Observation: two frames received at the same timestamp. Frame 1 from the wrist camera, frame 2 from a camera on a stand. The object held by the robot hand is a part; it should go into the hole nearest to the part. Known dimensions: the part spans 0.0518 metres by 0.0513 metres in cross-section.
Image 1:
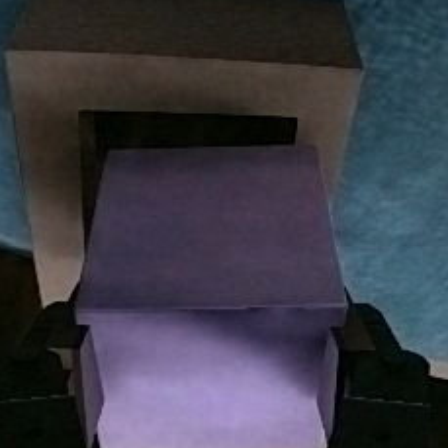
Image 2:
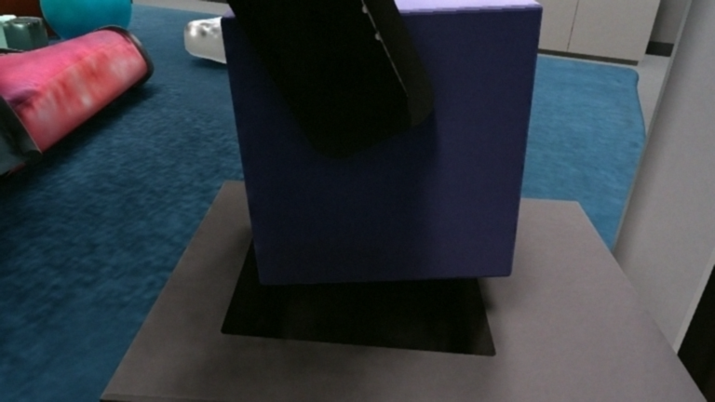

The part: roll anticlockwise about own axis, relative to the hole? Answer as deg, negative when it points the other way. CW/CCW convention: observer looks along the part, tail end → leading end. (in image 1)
4

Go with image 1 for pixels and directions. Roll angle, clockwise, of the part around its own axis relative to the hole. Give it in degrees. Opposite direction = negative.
-4

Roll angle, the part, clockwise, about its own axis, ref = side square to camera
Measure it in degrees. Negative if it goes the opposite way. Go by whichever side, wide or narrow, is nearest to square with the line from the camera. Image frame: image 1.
-2

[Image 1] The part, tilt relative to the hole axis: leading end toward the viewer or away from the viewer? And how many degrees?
5 deg away

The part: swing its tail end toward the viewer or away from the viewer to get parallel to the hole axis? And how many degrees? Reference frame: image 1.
5 deg away

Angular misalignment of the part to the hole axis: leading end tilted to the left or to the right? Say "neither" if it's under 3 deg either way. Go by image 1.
neither

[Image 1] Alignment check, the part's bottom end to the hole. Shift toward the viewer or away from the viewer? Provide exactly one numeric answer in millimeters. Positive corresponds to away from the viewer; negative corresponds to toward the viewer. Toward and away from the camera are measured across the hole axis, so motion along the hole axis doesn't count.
-3

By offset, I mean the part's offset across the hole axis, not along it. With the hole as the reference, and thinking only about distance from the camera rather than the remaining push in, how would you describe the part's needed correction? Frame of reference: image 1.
Closer to the camera

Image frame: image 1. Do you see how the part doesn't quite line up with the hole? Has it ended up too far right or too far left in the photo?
It's ended up too far right.

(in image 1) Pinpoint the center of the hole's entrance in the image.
(181, 194)

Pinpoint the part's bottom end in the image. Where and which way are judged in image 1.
(210, 227)

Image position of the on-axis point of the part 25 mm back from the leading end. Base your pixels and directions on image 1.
(209, 297)

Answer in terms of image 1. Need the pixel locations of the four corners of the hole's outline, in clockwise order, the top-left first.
(73, 105), (298, 118), (271, 268), (85, 258)

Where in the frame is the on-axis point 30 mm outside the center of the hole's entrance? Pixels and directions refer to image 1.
(176, 283)

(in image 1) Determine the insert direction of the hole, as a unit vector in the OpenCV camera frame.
[-0.02, -0.65, 0.76]

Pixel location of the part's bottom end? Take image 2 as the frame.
(374, 219)

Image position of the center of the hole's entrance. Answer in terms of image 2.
(358, 265)

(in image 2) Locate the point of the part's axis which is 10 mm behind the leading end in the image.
(373, 181)

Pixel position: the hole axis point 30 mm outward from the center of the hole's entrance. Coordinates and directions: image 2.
(365, 146)

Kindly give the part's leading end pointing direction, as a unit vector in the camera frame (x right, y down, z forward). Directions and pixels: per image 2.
[0.04, 0.88, 0.48]

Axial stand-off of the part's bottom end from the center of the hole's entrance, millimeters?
8 mm

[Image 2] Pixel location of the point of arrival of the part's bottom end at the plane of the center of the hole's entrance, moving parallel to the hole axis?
(372, 247)

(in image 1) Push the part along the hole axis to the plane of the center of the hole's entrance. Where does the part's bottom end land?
(211, 205)

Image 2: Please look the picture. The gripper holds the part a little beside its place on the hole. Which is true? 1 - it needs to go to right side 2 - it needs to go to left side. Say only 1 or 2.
2
